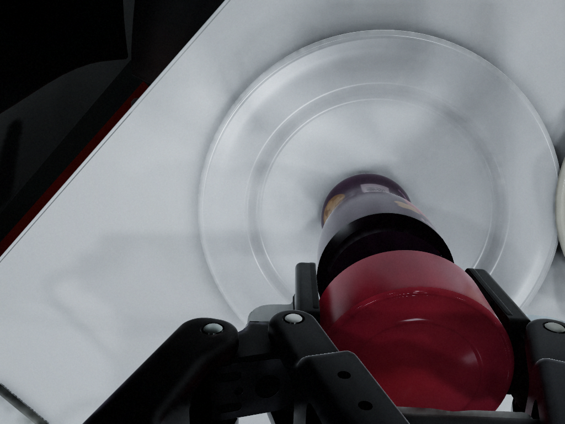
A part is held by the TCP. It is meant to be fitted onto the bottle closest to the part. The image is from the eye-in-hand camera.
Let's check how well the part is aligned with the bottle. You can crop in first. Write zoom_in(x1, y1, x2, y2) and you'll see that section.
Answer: zoom_in(190, 94, 520, 424)
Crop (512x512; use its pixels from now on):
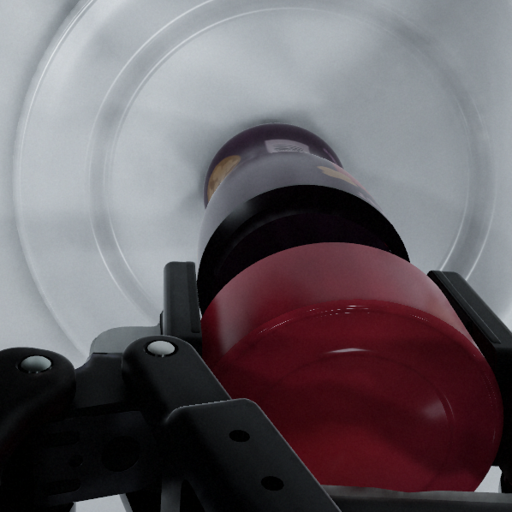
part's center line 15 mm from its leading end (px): (339, 412)

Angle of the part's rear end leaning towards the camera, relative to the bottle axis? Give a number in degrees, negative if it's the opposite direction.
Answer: -9
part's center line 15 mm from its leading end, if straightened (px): (336, 400)
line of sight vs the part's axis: 35°
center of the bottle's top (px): (309, 306)
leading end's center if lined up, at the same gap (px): (324, 356)

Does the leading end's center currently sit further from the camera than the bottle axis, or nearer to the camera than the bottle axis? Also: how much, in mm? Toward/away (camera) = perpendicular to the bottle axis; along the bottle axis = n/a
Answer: 0.8 mm further

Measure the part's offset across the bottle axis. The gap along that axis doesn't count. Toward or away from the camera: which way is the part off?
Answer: Away from the camera
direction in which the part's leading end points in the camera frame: [0.04, -0.37, 0.93]
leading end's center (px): (324, 361)
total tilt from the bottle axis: 9°
